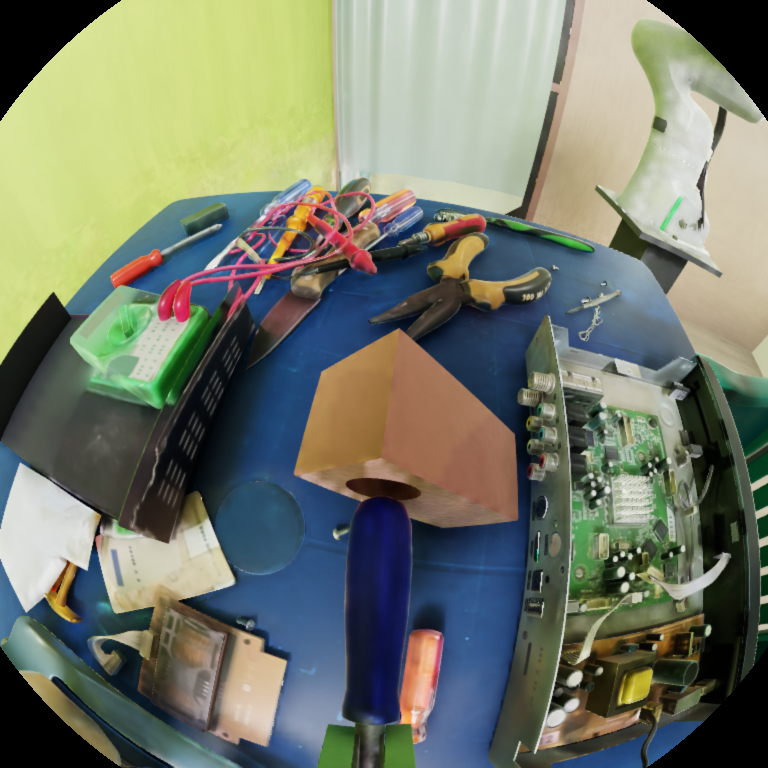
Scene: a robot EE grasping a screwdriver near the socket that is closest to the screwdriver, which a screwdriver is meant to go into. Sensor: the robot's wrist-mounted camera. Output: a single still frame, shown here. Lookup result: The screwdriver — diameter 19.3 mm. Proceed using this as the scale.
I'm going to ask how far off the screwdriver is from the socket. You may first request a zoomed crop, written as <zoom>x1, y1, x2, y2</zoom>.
<zoom>240, 428, 580, 768</zoom>
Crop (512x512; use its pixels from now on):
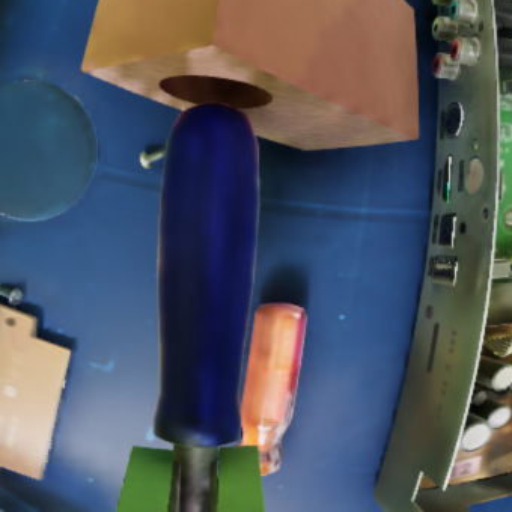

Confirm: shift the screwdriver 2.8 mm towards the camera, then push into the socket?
Not yet. Tilt the screwdriver's back end 4° left and 8° away from the camera, pivoting on its leading end. Then make that move, and push it straight in.

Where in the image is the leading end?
[214, 108]

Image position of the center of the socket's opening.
[215, 93]

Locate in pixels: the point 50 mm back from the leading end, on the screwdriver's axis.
[201, 345]

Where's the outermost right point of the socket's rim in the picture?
[272, 100]

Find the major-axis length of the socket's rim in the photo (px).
115 px

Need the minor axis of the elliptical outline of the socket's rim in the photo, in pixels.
30 px

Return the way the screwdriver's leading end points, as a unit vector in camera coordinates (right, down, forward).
[0.04, -0.74, 0.68]

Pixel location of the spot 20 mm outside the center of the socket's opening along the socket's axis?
[202, 187]

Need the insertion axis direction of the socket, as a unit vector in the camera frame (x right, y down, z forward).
[0.13, -0.82, 0.56]

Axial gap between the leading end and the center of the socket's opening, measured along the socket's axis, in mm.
2.4 mm

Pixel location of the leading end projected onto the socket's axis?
[214, 104]

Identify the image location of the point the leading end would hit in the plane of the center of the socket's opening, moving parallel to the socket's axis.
[215, 97]

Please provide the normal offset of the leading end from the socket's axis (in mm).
2.8 mm
